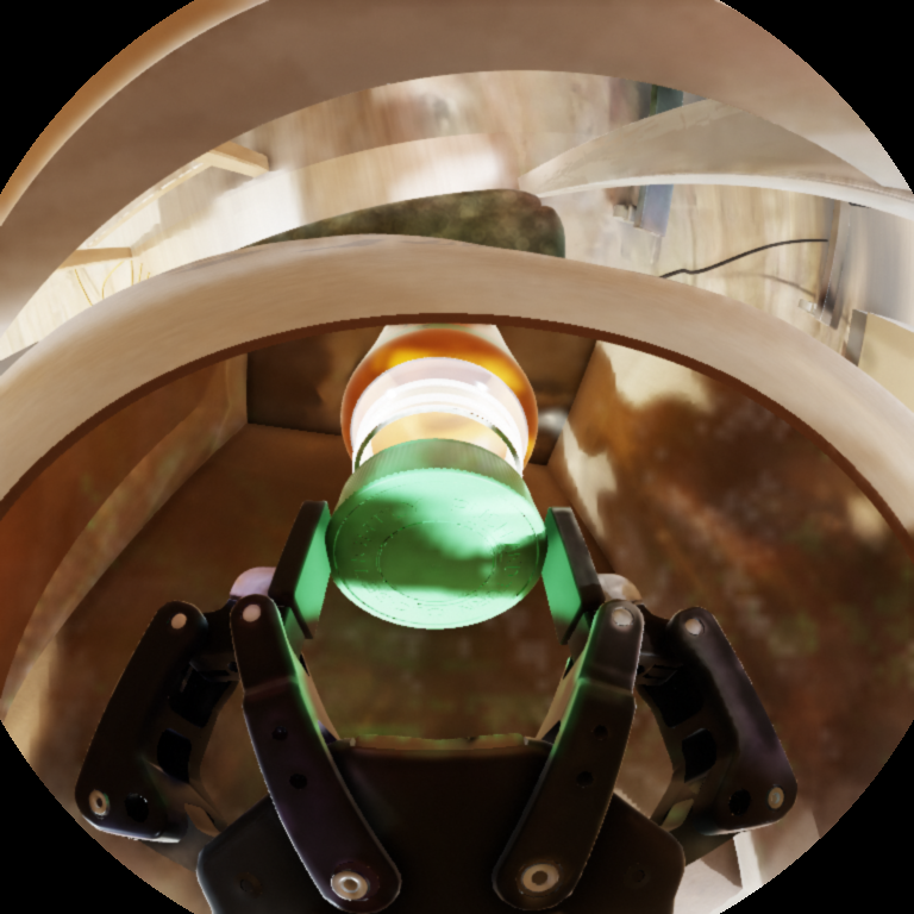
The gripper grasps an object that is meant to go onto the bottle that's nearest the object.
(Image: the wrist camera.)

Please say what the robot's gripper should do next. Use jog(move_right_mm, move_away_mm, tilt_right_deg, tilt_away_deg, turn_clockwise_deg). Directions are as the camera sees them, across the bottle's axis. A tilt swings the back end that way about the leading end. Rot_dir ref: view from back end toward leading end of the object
jog(0.4, -9.8, -1, 3, 0)
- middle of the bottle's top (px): [437, 486]
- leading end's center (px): [435, 527]
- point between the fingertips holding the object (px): [436, 514]
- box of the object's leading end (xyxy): [337, 438, 532, 590]
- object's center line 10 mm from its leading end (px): [435, 547]
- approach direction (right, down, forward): [-0.03, -0.53, 0.85]
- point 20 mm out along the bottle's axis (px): [436, 524]
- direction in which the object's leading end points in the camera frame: [-0.06, -0.49, 0.87]
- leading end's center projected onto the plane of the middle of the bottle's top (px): [436, 507]
